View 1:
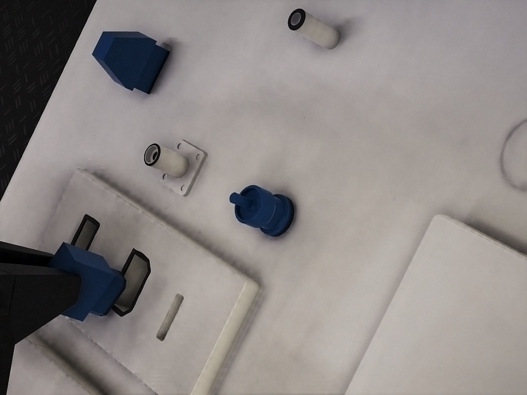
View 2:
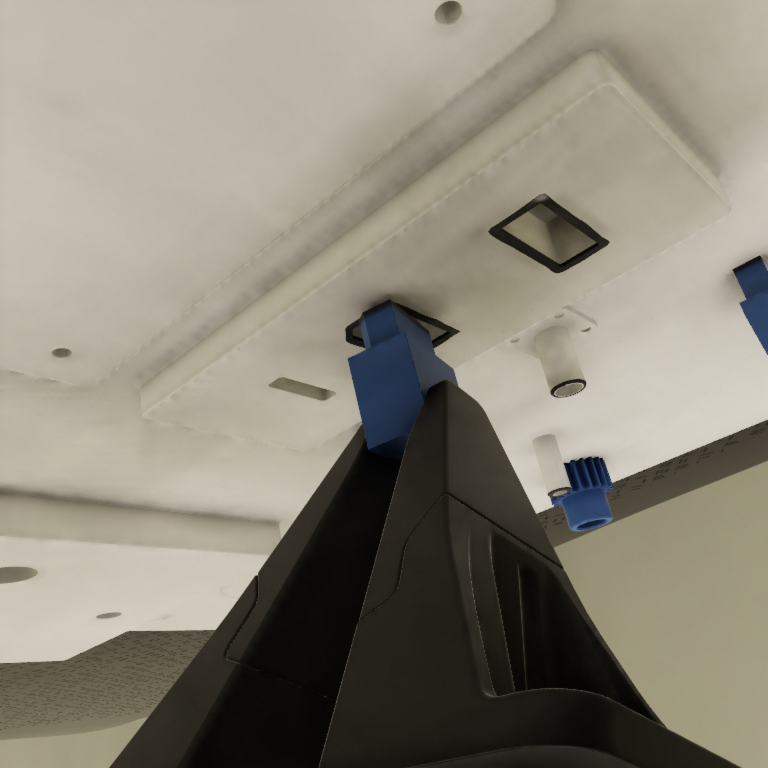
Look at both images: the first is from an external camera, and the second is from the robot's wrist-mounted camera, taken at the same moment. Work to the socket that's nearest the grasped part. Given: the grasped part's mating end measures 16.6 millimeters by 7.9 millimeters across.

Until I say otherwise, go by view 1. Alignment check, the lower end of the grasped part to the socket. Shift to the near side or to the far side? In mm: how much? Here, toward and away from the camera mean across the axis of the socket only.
near side, 5 mm
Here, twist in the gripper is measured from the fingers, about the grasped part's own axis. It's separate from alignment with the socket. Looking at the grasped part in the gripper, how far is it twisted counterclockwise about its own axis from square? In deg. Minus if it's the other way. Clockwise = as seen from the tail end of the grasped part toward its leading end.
-13
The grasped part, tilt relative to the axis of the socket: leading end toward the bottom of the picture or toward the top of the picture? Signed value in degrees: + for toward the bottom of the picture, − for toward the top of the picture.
1
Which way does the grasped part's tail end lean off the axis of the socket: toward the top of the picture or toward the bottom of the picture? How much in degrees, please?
up, 1 degree
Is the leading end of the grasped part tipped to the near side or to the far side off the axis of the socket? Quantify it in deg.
near side, 1 degree
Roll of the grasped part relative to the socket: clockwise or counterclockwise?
clockwise
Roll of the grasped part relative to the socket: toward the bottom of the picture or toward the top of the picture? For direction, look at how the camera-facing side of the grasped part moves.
down
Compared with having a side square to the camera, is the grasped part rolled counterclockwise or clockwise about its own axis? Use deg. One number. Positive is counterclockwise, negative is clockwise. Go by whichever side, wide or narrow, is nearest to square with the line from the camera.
-25
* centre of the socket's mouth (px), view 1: (130, 283)
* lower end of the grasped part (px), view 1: (111, 295)
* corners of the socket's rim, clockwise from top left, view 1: (133, 252), (150, 265), (126, 315), (109, 302)
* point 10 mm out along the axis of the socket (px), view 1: (108, 276)
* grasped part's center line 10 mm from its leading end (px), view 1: (90, 287)
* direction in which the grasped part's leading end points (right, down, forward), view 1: [0.69, 0.31, 0.65]
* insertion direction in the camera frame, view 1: [0.69, 0.29, 0.67]
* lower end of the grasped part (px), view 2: (392, 324)
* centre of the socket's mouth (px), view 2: (398, 333)
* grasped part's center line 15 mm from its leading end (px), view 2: (410, 393)
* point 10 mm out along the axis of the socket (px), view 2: (408, 377)
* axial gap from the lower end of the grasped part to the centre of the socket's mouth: 2 mm
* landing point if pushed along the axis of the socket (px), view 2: (390, 315)
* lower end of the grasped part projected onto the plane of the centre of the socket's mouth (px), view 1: (116, 296)
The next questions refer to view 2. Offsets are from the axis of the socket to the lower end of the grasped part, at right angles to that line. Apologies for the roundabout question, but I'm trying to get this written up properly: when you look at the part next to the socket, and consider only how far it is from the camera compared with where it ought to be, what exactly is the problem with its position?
It's too close to the camera
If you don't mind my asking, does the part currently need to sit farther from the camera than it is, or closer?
farther
